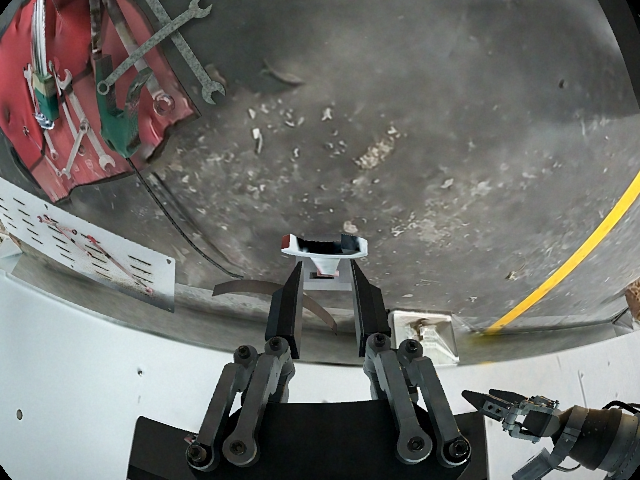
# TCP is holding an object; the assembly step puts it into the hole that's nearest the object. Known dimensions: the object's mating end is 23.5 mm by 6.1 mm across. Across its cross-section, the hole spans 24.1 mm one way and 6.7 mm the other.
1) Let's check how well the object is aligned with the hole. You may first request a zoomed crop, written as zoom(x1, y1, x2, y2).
zoom(300, 200, 400, 300)
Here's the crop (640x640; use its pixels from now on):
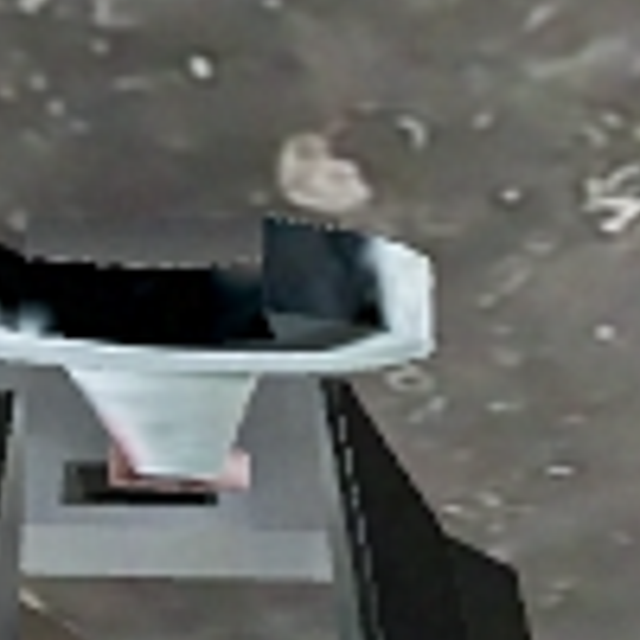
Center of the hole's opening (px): (140,485)
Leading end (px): (179,471)
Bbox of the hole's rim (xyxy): [72, 465, 208, 504]
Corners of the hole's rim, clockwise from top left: (74,465), (208,468), (207,504), (72,501)
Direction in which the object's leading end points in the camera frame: [0.04, 0.17, 0.98]

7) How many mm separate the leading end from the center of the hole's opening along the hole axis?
Hard to tell from this far: roughly 0 to 21 mm. A closer look would settle it.
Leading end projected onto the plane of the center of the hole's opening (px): (181,478)

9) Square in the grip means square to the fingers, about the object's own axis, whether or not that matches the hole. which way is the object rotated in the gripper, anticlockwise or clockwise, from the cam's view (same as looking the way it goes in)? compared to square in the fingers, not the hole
clockwise

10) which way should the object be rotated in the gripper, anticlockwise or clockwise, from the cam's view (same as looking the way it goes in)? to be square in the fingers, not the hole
anticlockwise

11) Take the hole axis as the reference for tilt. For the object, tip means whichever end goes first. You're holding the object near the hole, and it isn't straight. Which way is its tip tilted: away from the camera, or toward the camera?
away
